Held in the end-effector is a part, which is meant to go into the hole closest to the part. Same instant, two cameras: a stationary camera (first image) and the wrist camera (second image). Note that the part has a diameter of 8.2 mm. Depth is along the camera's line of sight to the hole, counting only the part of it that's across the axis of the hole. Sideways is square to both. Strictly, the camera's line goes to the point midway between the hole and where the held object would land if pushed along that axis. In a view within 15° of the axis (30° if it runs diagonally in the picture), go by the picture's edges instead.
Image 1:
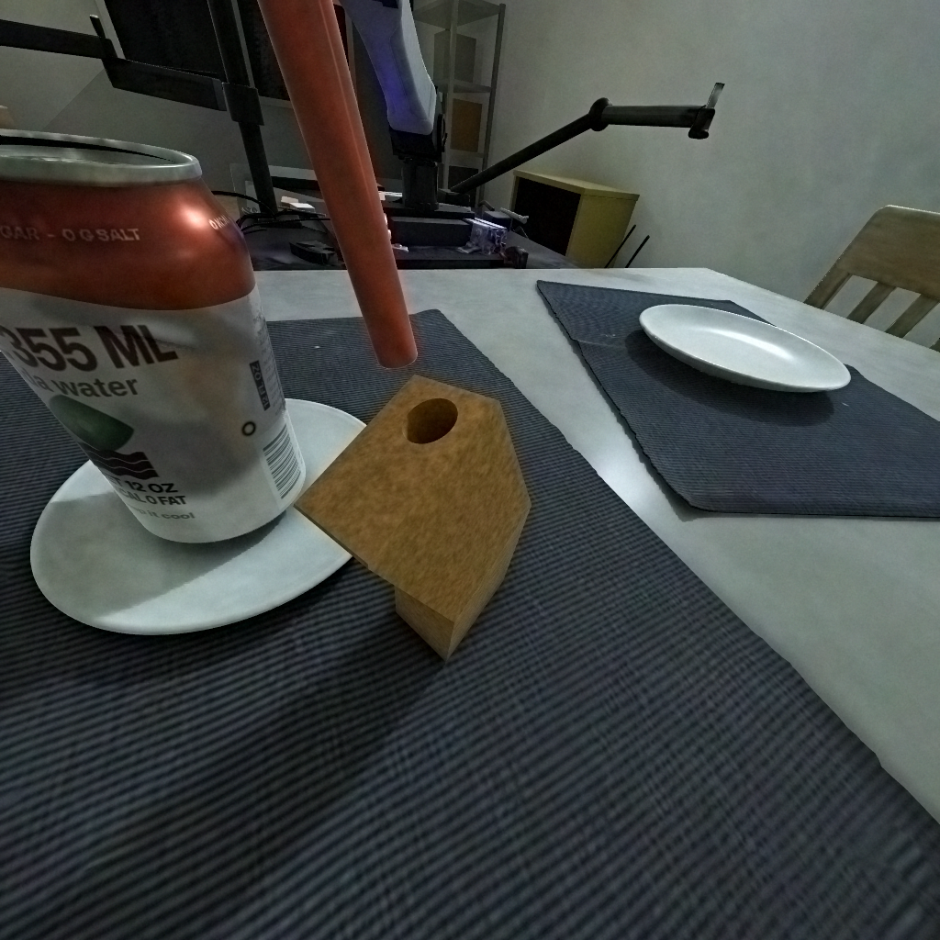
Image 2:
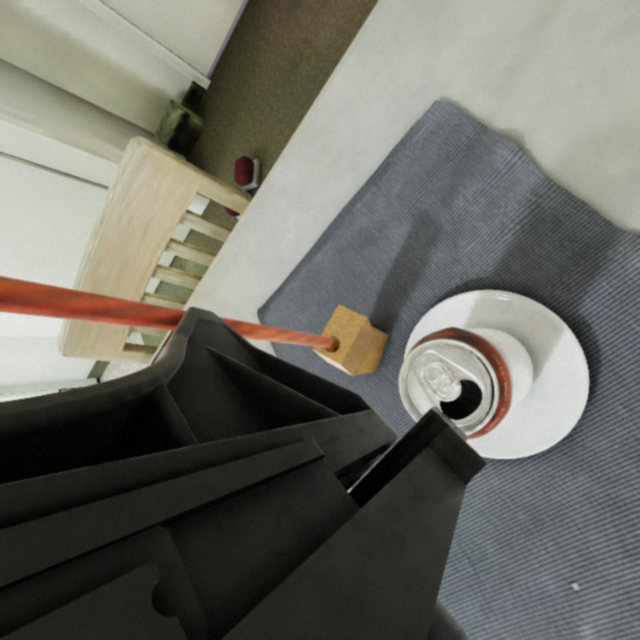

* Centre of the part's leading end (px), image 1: [398, 359]
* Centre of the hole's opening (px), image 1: [429, 420]
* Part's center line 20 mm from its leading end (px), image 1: [366, 247]
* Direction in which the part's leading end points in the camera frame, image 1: [0.12, 0.71, 0.70]
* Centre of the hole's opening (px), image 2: [331, 344]
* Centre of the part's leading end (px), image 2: [328, 342]
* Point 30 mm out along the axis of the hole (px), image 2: [322, 333]
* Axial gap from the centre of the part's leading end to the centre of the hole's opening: 15.8 mm
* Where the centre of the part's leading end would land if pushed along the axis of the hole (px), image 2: [332, 347]
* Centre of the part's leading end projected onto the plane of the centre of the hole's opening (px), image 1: [427, 411]
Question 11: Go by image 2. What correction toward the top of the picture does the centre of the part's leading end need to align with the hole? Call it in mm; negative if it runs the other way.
2.9
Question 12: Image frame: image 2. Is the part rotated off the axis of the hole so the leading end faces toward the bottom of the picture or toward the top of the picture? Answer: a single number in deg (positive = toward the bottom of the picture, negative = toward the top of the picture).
-11
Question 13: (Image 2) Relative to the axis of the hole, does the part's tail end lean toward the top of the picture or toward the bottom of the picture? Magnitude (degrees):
11° down
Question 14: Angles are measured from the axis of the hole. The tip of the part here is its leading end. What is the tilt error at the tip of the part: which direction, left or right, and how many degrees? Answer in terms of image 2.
Right, 8°
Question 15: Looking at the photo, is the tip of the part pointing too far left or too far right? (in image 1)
It's pointing too far left.
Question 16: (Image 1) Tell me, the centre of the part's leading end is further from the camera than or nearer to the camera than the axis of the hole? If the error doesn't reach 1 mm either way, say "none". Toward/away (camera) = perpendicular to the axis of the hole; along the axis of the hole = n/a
Further
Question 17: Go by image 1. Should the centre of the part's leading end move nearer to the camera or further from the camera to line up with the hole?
Nearer
